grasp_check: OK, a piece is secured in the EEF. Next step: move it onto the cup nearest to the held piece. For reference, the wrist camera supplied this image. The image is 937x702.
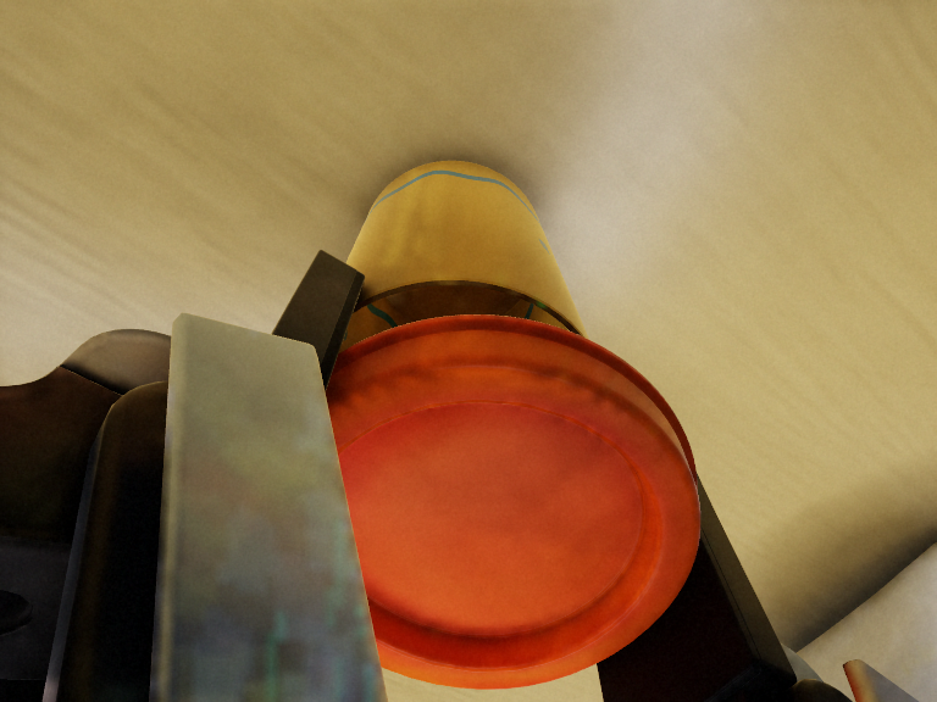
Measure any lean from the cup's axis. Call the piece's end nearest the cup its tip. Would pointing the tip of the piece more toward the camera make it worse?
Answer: No
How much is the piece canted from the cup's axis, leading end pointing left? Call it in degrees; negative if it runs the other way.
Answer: -3
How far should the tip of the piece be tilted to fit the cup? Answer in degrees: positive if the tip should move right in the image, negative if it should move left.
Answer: -3°
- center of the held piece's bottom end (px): [479, 505]
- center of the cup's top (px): [454, 420]
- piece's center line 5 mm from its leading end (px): [480, 535]
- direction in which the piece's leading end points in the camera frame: [-0.02, -0.50, 0.86]
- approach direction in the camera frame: [-0.08, -0.57, 0.82]
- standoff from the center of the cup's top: 16.2 mm
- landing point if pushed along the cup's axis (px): [468, 419]
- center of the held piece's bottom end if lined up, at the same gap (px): [462, 506]
